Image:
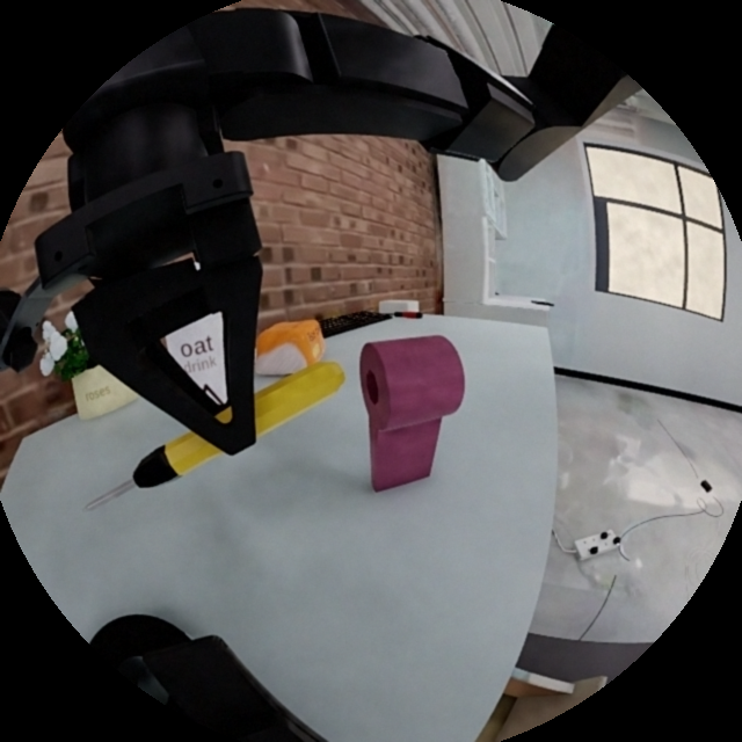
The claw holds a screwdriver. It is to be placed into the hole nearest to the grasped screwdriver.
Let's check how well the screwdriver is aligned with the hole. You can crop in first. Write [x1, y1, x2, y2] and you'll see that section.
[220, 270, 400, 450]
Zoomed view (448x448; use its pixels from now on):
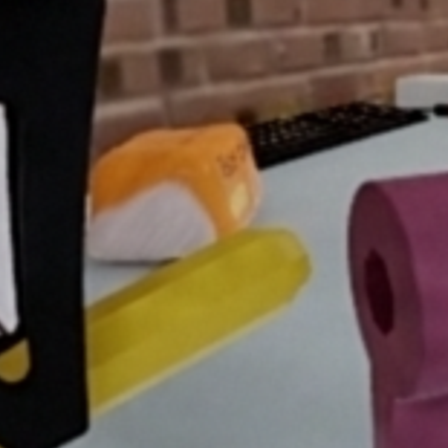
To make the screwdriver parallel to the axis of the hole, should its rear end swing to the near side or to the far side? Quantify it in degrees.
Far side, 10 degrees
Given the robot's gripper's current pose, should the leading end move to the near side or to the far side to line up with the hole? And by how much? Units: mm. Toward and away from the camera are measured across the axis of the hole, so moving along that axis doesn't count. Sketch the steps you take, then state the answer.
Leading end at [297, 253], hole at [378, 292]
Gap along the axis ≈ 17.7 mm
Pushed straight in, it lands at [376, 241]
Its miss has a component of 5.9 px to the near side
Scale that way ≈ 1.34 px/mm
Offset = 5.9 / 1.34 = 4.4 mm
So: Far side, 4.4 mm
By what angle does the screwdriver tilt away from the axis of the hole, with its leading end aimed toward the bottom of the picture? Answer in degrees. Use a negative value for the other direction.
-18
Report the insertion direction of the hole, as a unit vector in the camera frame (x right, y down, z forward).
[0.94, -0.14, 0.29]
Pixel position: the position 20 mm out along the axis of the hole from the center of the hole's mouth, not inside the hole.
[291, 307]
